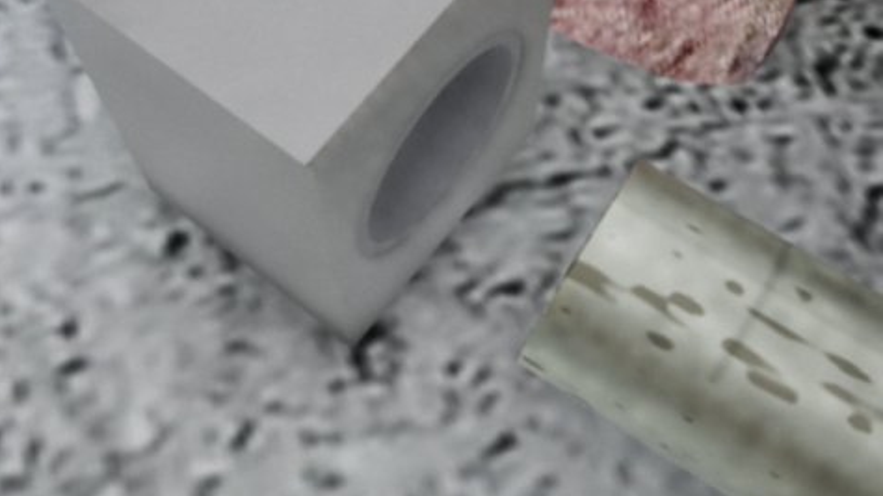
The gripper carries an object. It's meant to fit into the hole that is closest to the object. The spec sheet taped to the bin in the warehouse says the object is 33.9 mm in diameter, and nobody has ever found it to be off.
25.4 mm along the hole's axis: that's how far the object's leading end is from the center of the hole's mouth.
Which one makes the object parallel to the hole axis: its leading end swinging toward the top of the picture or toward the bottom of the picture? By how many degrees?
Up, 4°
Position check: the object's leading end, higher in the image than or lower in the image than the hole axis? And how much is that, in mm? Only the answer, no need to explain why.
Lower, 2 mm
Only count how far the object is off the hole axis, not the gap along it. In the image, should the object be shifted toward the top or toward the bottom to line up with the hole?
Toward the top
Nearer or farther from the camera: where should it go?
nearer
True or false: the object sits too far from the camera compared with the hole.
True
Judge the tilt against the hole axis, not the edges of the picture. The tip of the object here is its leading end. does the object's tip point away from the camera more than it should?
no
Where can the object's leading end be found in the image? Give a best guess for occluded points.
x=577, y=259
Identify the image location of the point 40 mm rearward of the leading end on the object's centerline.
x=840, y=417
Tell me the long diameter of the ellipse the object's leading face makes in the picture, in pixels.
238 px
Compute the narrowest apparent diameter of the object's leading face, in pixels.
6 px
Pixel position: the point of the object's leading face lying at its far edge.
x=579, y=261
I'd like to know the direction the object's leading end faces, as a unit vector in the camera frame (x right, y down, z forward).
[-0.82, -0.51, 0.26]
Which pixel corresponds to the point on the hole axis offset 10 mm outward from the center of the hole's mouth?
x=496, y=183
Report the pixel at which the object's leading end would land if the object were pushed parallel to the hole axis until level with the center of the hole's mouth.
x=436, y=162
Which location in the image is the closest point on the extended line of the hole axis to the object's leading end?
x=585, y=244
